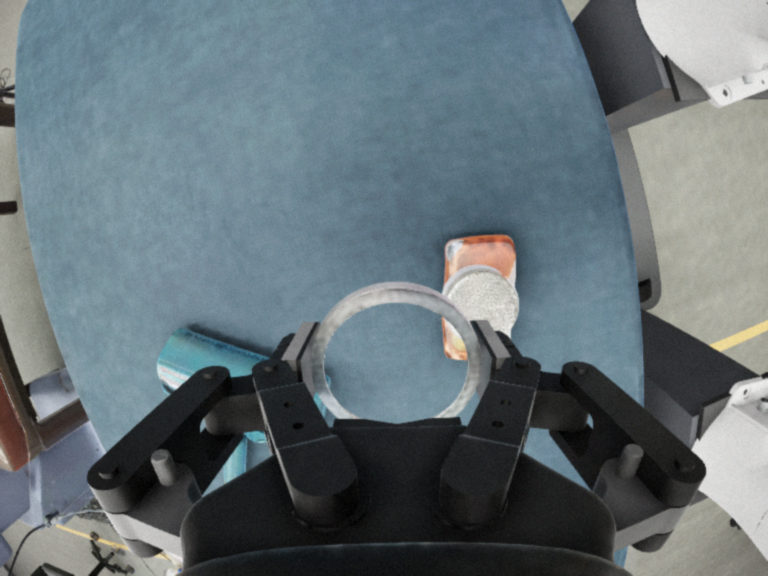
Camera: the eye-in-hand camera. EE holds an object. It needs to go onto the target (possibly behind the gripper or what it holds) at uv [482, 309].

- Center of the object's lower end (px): (395, 361)
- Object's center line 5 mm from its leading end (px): (395, 367)
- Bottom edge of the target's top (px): (479, 345)
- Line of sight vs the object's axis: 27.9°
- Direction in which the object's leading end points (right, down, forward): [0.02, -0.29, 0.96]
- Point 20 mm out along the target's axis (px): (486, 316)
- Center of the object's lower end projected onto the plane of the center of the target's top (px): (411, 287)
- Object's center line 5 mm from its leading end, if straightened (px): (394, 366)
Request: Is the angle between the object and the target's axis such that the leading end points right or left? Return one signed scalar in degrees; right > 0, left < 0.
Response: -5.2
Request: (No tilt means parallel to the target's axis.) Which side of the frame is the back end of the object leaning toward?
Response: Right
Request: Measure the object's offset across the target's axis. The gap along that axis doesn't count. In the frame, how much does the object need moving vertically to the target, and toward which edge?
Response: 15.5 mm, toward the bottom edge
